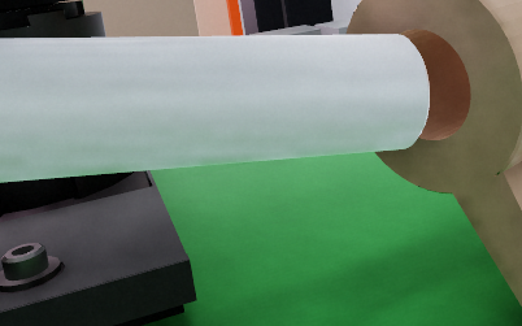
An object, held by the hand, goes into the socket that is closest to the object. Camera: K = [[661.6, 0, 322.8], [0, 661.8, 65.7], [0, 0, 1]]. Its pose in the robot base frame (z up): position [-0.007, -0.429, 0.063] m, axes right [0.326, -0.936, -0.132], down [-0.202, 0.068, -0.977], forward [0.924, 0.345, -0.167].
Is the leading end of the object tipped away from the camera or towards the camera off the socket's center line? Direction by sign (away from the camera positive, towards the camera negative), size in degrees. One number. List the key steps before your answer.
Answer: If it were straight, the object would be seen about 43° from end-on
It's seen about 62° from end-on
Its rear end leans 62 - 43 = 19° away from the camera, so its leading end points towards the camera
Answer: -19

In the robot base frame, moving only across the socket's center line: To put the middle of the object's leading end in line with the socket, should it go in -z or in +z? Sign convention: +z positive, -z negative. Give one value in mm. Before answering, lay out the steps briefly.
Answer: Move down in the image ≈ 0.2 mm, along [-0.15, -0.29, -0.95]
Move away from the camera ≈ 0.1 mm, along [0.43, 0.84, -0.32]
z: 0.2 × -0.95 + 0.1 × -0.32 = -0.2 mm
Answer: -0.2

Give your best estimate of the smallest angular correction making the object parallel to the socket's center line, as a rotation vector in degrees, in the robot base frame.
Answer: [-4, -8, 22]

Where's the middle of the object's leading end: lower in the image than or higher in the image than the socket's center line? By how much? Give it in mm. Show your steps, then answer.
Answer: Leading end at [404, 91], socket at [422, 85]
Gap along the axis ≈ 6.2 mm
Pushed straight in, it lands at [422, 84]
Its miss has a component of 0.8 px up in the image
Scale that way ≈ 4.57 px/mm
Offset = 0.8 / 4.57 = 0.2 mm
Answer: higher, 0.2 mm

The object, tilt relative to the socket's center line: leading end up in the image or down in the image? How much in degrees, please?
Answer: down, 15 degrees

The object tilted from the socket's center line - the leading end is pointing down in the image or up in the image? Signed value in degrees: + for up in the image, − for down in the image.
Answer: -15

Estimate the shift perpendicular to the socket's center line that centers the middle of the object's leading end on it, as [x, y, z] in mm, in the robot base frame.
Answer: [0.0, 0.0, -0.2]

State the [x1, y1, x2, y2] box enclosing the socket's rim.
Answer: [379, 29, 470, 140]

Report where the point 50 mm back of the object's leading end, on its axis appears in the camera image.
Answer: [165, 102]

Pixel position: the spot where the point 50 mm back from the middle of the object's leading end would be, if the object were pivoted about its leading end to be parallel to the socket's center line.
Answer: [208, 163]
